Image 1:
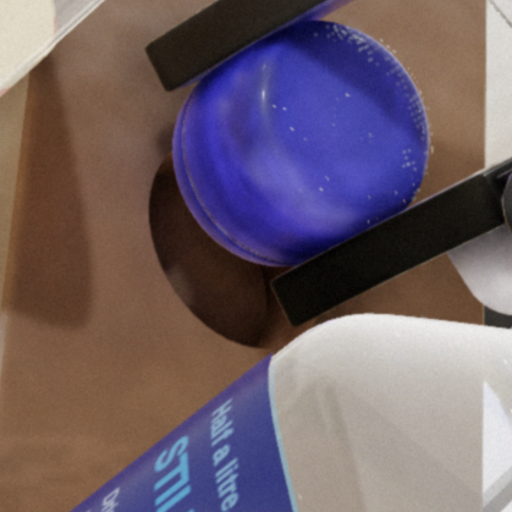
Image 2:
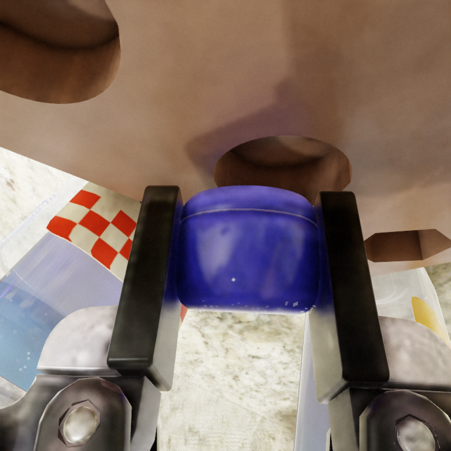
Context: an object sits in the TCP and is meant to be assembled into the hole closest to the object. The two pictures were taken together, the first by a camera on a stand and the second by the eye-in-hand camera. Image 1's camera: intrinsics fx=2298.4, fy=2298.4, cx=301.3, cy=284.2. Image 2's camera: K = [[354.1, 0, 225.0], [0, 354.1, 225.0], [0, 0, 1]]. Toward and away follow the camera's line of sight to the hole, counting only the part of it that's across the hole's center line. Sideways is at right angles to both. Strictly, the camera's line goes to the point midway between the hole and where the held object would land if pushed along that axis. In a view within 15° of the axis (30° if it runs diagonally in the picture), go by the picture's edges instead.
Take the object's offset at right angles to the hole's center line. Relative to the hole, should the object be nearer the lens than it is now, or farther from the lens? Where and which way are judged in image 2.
Farther

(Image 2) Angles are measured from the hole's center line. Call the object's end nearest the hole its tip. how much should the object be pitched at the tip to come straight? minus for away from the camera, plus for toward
-10°

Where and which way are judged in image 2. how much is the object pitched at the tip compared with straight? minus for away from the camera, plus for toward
+10°

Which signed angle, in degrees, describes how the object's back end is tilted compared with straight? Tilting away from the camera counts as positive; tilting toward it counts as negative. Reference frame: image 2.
+10°

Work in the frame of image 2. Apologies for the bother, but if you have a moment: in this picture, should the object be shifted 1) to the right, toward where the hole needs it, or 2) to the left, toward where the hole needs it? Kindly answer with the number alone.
1

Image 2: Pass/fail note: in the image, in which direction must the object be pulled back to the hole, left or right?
Right

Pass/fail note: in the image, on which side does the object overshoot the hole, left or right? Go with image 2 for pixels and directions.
Left
